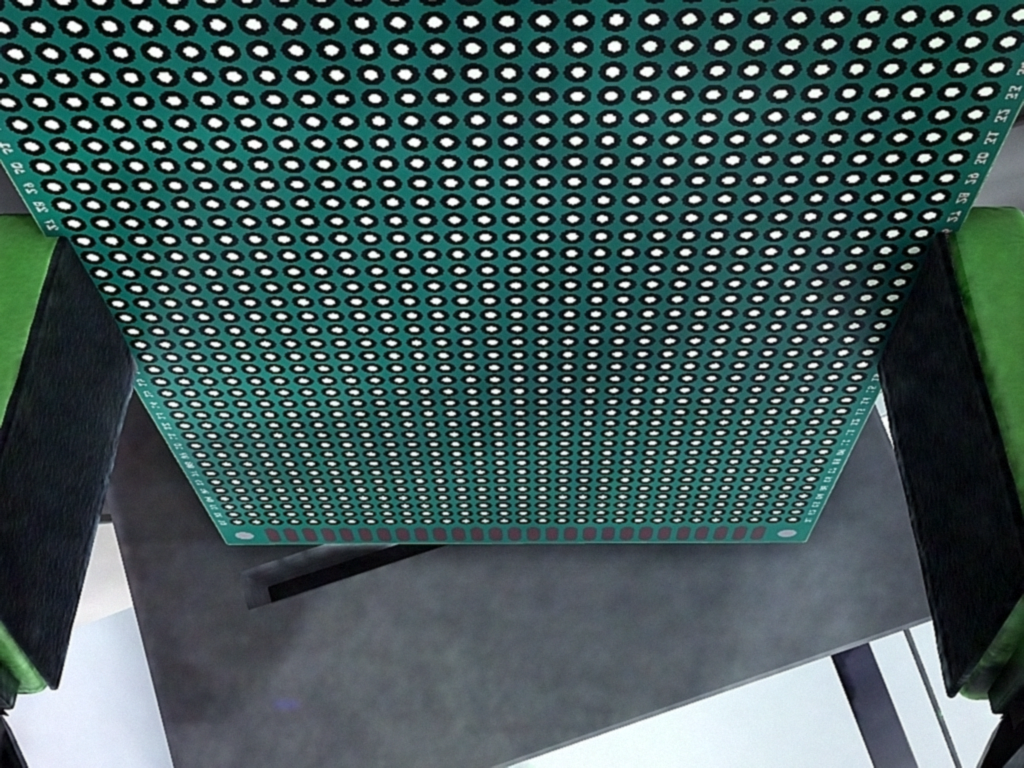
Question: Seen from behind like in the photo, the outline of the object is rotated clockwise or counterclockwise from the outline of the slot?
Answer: clockwise

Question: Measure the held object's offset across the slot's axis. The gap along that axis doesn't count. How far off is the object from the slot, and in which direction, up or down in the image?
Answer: 7.3 mm down

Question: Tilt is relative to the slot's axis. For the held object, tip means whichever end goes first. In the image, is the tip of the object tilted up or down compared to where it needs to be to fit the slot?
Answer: down

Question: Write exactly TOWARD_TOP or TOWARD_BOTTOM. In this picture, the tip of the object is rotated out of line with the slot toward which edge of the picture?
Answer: TOWARD_BOTTOM
